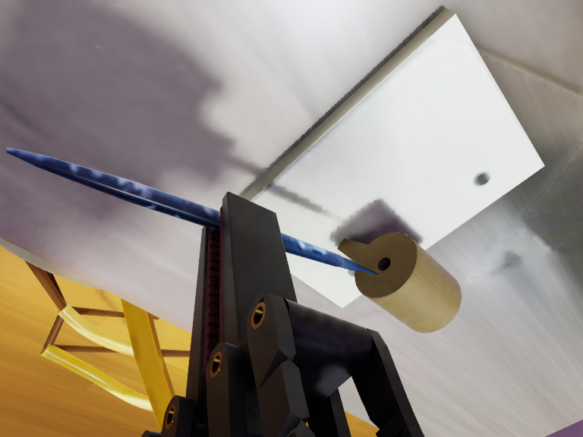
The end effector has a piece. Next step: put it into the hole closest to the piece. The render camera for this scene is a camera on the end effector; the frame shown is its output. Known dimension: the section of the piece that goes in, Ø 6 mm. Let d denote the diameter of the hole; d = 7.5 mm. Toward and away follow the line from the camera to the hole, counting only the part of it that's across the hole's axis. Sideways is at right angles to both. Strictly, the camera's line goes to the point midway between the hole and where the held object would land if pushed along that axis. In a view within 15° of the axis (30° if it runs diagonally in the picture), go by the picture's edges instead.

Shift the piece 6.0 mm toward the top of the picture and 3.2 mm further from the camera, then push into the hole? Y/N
No. Swing the piece's back end 14° toward the top of the picture, pivoting on its leading end. Then make that move, and push it straight in.
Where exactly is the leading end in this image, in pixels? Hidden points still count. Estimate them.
(377, 274)
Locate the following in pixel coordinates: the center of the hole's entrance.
(384, 264)
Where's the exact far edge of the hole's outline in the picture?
(379, 260)
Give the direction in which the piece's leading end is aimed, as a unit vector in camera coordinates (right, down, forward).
[0.80, 0.30, 0.52]
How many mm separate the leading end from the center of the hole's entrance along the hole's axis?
2.3 mm
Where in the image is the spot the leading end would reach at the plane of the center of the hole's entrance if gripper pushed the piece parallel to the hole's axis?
(380, 276)
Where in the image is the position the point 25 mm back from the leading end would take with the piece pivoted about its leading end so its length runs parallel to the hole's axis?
(347, 250)
